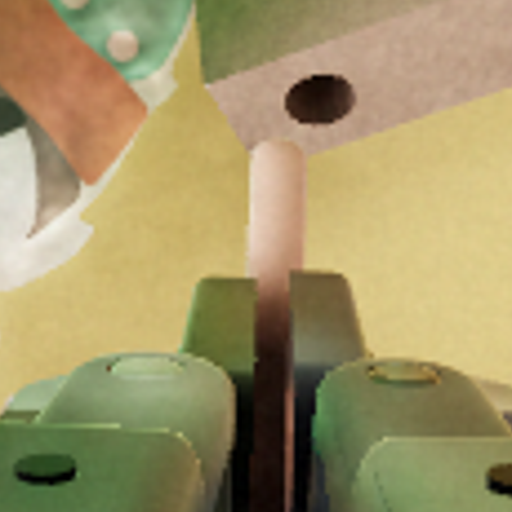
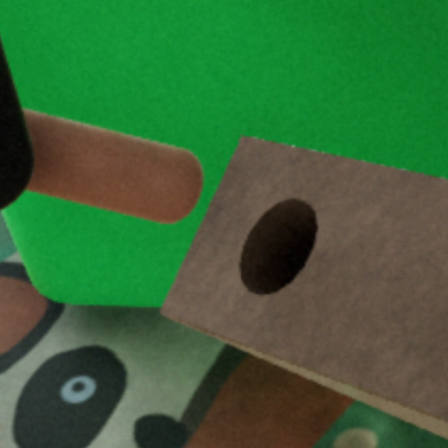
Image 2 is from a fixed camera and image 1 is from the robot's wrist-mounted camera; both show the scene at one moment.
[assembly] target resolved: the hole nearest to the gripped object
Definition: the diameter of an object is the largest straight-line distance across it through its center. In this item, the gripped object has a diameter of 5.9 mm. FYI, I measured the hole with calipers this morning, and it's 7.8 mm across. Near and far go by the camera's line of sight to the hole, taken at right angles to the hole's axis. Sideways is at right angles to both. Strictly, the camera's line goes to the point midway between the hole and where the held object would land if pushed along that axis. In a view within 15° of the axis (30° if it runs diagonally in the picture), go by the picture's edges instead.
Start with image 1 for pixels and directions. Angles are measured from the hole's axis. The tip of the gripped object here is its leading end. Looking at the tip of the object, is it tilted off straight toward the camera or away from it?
Toward
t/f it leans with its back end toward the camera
false
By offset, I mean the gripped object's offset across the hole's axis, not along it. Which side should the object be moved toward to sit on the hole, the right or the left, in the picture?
right
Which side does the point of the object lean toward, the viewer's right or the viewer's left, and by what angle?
The viewer's right, 9°
